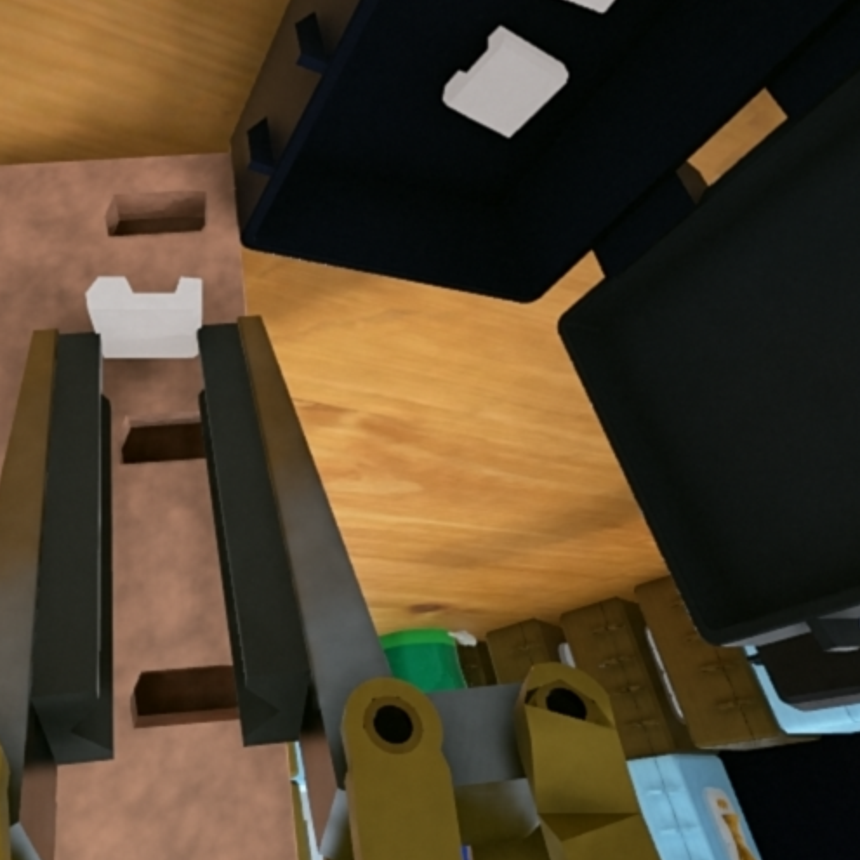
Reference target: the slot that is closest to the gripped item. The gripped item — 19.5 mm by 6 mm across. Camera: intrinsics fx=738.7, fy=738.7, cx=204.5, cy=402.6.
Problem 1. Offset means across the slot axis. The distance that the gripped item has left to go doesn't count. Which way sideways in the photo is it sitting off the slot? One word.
left
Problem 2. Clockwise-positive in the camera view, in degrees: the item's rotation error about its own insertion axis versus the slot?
4°
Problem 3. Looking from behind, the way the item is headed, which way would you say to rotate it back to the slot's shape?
Counterclockwise.
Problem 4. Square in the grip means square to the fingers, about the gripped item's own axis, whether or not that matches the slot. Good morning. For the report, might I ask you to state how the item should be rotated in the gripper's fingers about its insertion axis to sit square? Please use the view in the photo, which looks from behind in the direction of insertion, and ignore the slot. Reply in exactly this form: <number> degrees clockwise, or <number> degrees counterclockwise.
5 degrees counterclockwise
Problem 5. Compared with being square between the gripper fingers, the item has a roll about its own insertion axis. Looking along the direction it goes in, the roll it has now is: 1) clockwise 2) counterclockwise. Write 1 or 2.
1
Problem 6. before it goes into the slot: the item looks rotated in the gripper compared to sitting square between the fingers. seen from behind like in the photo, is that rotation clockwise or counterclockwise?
clockwise
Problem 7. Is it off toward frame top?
Yes
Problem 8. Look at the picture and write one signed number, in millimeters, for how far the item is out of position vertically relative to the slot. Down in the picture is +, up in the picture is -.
-14.8 mm
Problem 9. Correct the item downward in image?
Yes
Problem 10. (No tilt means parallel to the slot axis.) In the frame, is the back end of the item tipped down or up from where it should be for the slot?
up
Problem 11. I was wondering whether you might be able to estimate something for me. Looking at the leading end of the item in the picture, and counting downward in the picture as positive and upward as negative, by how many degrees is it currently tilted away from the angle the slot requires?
+5°
